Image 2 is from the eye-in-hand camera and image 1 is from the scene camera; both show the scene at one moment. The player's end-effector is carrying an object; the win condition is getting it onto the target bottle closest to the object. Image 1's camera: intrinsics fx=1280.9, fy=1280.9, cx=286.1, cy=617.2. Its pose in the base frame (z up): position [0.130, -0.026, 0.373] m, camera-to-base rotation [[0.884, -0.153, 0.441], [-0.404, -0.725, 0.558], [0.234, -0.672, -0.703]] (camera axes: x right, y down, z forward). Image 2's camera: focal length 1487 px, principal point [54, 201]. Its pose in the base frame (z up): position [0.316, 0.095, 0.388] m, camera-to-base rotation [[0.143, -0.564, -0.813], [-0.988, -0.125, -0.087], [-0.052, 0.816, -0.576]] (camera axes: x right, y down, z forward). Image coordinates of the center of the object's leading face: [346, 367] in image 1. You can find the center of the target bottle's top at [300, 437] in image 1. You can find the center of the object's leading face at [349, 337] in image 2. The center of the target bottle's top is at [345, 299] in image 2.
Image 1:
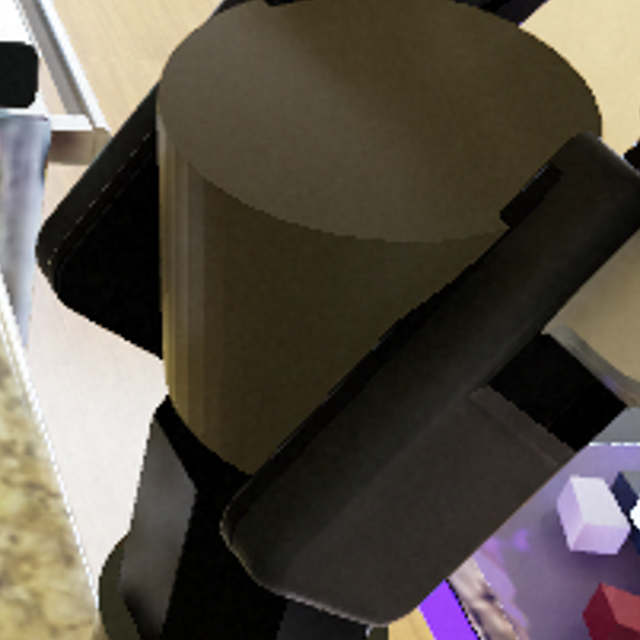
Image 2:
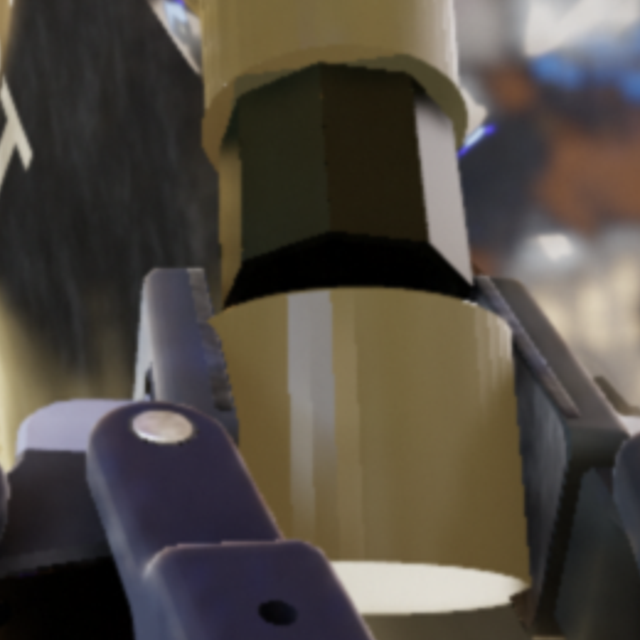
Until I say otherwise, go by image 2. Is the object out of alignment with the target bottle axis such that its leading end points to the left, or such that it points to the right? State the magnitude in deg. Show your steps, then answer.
Leading end at [349, 337]
20 mm back along its center line: [356, 532]
If it were straight, that would be at [361, 519]
The difference has a component of 6.3 px to the left
At about 10.57 px/mm, that's 6.3 / 10.57 = 0.6 mm
Its rear end leans asin(0.6 / 20) = 2° that way, so its leading end points to the right
Final answer: 2 degrees right
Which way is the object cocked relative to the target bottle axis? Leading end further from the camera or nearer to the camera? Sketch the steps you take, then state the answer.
If it were straight, the object would be seen about 60° from end-on
It's seen about 72° from end-on
Its rear end leans 72 - 60 = 12° further from the camera, so its leading end points nearer to the camera
Final answer: nearer
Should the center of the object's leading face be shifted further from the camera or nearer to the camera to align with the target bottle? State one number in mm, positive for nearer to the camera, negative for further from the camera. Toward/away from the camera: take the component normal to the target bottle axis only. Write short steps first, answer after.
Image 2: leading end at [349, 337], target bottle at [345, 299]
Image 1: leading end at [346, 367], target bottle at [300, 437]
Let g be the gap along the axis, d the offset away from image 2's camera, and s the offset to the right in image 2
s ≈ 0.1 mm
In image 2 it looks 3.8 mm out along the axis: 0.85 g + 0.52 d = 3.8
In image 1 it looks 6.9 mm out along the axis: 0.8 g - 0.49 d - 0.34 s = 6.9
Solving: g = 6.6 mm, d = -3.4 mm
Final answer: -3.4
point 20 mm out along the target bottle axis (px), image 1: [361, 241]
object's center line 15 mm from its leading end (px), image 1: [365, 224]
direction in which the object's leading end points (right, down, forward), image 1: [-0.06, 0.59, 0.80]
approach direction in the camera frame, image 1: [-0.23, 0.67, 0.70]
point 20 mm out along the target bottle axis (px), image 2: [357, 471]
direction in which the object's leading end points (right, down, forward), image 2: [0.04, -0.92, 0.39]
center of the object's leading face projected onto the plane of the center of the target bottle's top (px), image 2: [345, 282]
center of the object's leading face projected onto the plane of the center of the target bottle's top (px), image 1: [327, 426]
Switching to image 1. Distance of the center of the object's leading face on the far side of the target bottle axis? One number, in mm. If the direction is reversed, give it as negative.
2.8
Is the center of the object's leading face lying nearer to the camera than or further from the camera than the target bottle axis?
further
